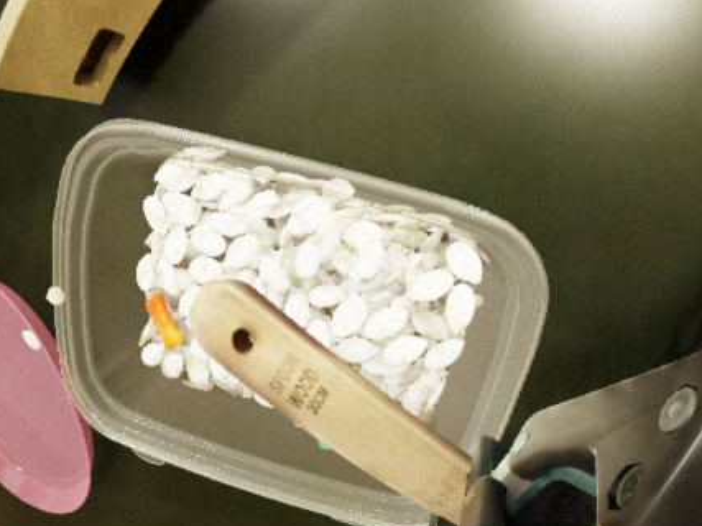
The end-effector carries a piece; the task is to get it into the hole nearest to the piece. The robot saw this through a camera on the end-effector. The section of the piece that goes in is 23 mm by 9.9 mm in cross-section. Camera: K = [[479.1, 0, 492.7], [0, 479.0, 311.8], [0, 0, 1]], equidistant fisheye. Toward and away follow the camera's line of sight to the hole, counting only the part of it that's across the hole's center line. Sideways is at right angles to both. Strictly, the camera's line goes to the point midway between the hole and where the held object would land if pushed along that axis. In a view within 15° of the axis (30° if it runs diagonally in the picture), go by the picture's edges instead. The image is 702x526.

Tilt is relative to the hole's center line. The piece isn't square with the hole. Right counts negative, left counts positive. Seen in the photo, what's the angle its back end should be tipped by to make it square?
15°
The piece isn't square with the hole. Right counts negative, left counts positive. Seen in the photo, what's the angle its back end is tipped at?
-15°
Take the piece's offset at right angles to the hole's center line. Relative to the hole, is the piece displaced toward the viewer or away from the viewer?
Away from the viewer
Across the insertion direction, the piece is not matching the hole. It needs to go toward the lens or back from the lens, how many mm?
Toward the lens, 3 mm.
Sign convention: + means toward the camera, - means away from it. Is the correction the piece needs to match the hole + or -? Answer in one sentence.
The correction is +.
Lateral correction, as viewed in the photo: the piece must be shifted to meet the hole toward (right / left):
Right
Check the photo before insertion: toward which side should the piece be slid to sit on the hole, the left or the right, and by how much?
The right, 6 mm
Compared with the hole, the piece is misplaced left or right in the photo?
Left
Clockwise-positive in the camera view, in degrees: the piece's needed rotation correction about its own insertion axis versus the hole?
-9°
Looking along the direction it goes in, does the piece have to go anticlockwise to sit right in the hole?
Yes
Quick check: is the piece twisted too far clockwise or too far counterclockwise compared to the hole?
clockwise
